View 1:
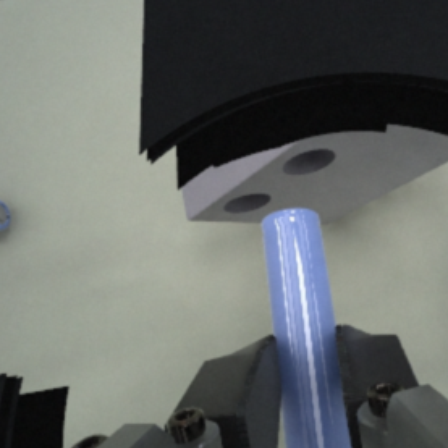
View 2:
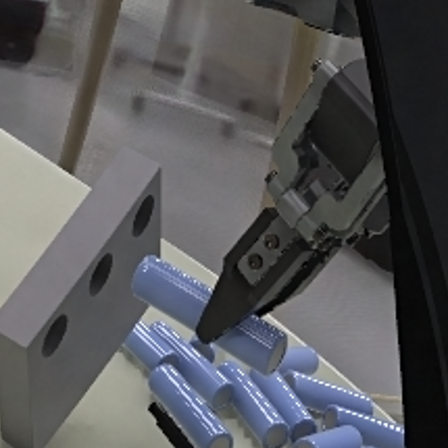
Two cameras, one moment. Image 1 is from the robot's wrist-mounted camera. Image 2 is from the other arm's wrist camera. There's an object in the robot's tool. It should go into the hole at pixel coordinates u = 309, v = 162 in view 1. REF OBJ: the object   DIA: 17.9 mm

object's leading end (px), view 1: [289, 217]
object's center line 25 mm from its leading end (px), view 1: [300, 298]
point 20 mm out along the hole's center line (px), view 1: [324, 215]
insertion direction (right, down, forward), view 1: [-0.25, -0.90, 0.35]
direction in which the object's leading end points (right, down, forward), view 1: [-0.13, -0.91, 0.39]
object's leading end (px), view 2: [143, 275]
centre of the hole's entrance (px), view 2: [100, 274]
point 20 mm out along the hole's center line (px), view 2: [141, 298]
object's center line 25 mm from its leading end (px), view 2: [193, 304]
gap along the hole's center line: 21.1 mm
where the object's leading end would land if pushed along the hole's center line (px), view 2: [99, 249]
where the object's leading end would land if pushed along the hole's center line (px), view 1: [273, 157]
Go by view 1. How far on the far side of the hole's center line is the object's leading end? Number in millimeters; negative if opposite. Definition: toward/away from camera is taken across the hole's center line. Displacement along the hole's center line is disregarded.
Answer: -12.4
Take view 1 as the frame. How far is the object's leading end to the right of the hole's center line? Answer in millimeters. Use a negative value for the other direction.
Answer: -11.1
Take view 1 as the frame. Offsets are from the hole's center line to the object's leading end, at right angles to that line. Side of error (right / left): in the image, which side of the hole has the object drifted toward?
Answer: Left
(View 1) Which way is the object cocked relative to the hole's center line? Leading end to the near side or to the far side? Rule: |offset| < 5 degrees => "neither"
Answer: neither
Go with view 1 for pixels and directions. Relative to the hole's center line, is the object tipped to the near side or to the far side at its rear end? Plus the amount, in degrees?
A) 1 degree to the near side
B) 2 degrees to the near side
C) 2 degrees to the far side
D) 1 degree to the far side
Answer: B
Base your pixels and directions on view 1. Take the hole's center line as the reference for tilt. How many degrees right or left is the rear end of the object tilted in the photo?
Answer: 7° left.
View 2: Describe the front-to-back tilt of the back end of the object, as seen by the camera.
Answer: Leaning toward the camera
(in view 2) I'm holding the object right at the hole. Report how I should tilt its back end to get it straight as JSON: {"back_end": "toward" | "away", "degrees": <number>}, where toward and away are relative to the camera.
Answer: {"back_end": "away", "degrees": 7}
